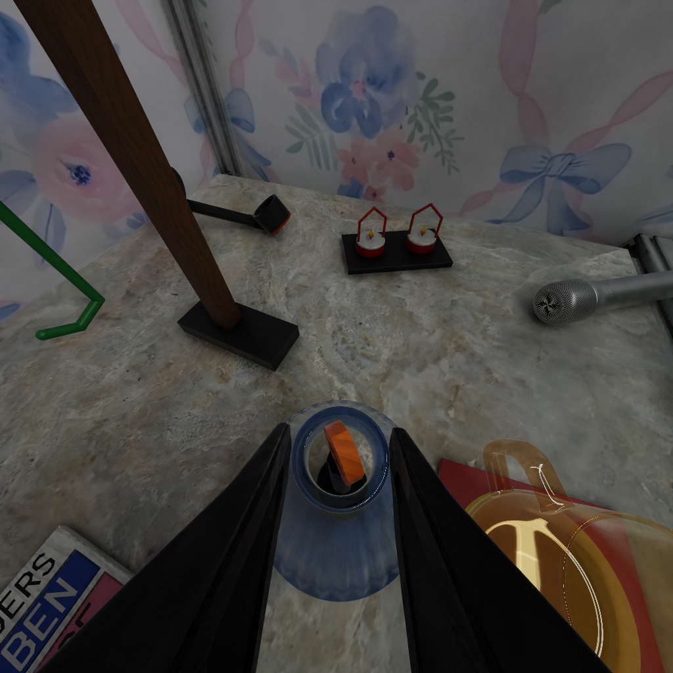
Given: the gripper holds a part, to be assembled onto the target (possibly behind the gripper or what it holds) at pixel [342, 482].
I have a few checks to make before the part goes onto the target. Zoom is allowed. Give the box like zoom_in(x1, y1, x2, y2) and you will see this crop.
zoom_in(190, 353, 510, 673)
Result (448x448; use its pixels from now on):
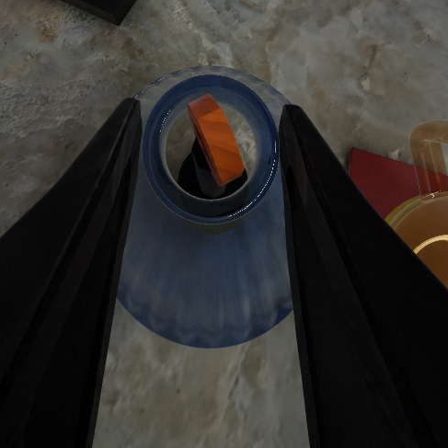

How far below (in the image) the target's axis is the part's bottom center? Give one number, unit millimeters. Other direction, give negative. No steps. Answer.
0

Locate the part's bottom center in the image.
[209, 180]

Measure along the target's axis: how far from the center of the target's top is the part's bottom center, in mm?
Hard to tell from nearly end-on: about 0 to 12 mm. A look from the side would settle it.

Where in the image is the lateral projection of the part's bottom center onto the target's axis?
[212, 180]

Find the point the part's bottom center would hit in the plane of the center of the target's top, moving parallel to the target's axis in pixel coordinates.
[209, 181]
